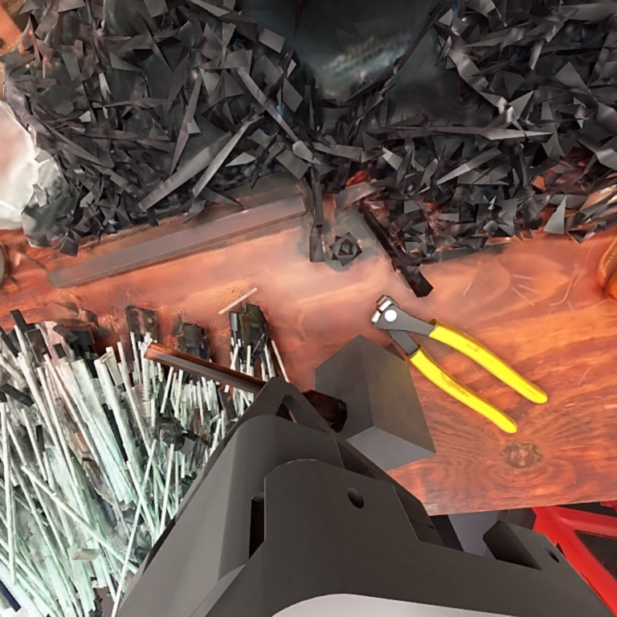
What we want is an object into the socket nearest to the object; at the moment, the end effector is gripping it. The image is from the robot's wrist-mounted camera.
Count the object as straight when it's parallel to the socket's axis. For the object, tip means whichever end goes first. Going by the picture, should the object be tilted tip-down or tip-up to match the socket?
tip-down
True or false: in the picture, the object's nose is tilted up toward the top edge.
True
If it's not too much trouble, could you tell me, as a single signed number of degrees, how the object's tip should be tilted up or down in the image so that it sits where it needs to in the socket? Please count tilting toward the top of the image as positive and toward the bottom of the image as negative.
-4°
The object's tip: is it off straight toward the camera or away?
Toward, by 2°.
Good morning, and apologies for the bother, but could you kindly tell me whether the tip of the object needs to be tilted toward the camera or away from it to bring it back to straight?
Away
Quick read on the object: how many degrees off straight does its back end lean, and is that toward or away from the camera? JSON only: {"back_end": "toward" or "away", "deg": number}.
{"back_end": "away", "deg": 2}
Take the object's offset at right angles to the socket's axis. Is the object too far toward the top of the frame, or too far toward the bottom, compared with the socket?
Too far toward the top
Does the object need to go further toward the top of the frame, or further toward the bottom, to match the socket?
Further toward the bottom
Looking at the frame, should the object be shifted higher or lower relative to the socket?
Lower
